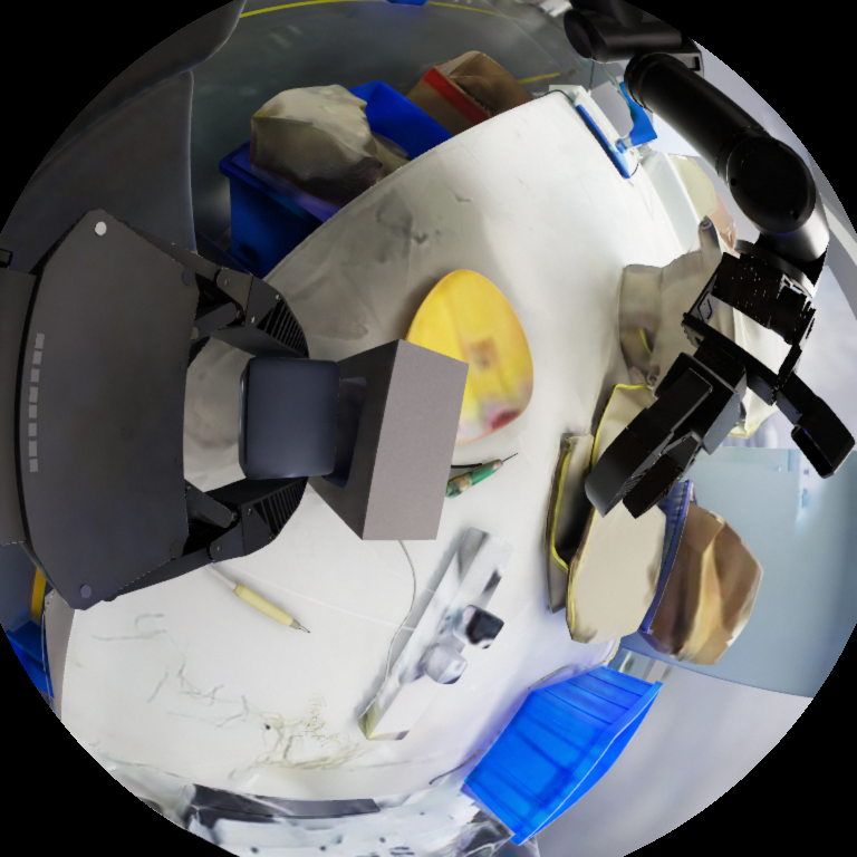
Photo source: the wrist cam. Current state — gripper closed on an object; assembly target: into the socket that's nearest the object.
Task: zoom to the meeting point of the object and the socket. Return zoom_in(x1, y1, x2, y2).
zoom_in(190, 350, 420, 580)
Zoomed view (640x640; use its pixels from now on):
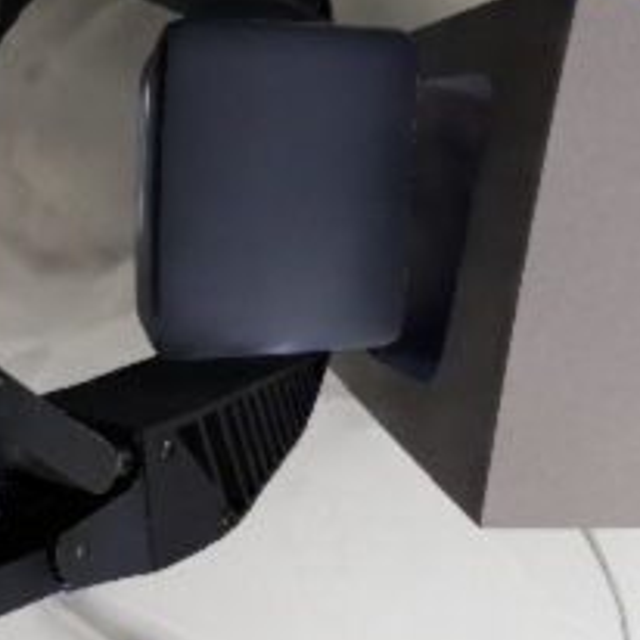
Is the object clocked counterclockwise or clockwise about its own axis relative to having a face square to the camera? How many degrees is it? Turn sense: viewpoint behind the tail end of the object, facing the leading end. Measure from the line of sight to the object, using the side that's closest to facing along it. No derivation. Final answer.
3.6° clockwise
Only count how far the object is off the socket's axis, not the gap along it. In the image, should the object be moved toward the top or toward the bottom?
Bottom
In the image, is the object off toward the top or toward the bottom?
Top
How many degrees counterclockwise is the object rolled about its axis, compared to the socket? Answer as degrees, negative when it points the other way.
-0.9
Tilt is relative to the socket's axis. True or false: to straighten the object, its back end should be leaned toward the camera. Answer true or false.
false
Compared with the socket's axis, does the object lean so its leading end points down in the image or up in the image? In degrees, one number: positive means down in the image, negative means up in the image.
-9.1
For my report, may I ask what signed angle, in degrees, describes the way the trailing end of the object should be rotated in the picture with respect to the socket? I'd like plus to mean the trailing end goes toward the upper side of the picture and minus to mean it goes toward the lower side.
+9.1°
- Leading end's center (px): (371, 188)
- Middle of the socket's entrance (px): (418, 223)
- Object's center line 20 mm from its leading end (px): (278, 185)
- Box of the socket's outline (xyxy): [365, 74, 491, 382]
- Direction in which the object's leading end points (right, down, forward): [0.80, 0.01, 0.60]
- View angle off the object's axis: 71.9°
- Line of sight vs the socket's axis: 72.0°
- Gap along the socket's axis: 11.8 mm
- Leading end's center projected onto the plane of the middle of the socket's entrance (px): (423, 198)
